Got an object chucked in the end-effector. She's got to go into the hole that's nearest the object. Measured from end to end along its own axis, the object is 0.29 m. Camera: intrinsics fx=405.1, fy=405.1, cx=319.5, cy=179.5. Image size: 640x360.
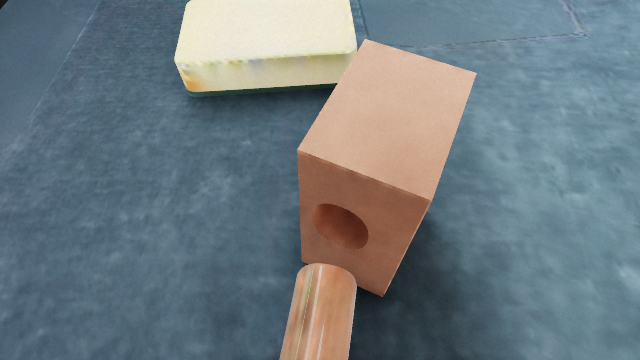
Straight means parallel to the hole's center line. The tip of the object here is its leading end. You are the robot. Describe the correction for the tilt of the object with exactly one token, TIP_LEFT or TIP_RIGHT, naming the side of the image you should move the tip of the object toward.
TIP_RIGHT
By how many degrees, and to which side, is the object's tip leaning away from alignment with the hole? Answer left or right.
13.9 degrees, left
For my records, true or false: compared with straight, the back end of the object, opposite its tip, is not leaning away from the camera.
True
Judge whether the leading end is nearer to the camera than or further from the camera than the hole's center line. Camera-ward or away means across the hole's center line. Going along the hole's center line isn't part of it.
further
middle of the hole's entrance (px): (339, 227)
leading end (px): (327, 279)
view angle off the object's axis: 66.4°
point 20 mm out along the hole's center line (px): (317, 275)
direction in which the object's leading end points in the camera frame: [0.17, -0.78, 0.60]
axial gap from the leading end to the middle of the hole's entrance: 18.8 mm
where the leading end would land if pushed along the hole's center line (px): (347, 235)
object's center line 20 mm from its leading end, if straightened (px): (302, 333)
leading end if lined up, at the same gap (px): (318, 272)
